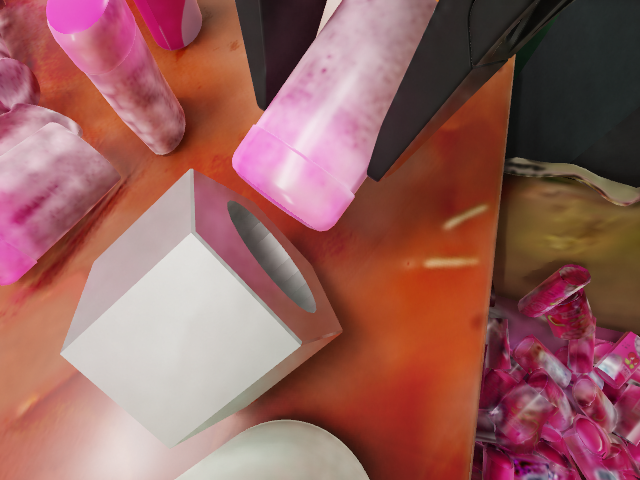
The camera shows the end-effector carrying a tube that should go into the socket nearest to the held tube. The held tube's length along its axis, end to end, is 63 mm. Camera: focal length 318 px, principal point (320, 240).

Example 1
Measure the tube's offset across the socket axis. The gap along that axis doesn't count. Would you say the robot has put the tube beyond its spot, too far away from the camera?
Yes
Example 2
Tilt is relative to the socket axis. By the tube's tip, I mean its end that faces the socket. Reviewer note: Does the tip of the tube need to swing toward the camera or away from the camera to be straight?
The tip needs to swing 6° away from the camera.
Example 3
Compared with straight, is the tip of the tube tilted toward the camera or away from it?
The tip is tilted 6° toward the camera.
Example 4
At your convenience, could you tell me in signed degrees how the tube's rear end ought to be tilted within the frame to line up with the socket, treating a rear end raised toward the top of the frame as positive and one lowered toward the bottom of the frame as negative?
-13°
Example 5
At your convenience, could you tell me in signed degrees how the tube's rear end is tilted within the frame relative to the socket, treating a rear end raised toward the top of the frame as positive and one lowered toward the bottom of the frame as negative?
+13°
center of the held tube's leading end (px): (273, 202)
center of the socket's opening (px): (272, 253)
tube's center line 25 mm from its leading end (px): (324, 130)
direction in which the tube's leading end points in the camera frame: [-0.59, 0.81, 0.07]
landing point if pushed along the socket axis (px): (250, 222)
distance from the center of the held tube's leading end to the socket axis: 12.0 mm
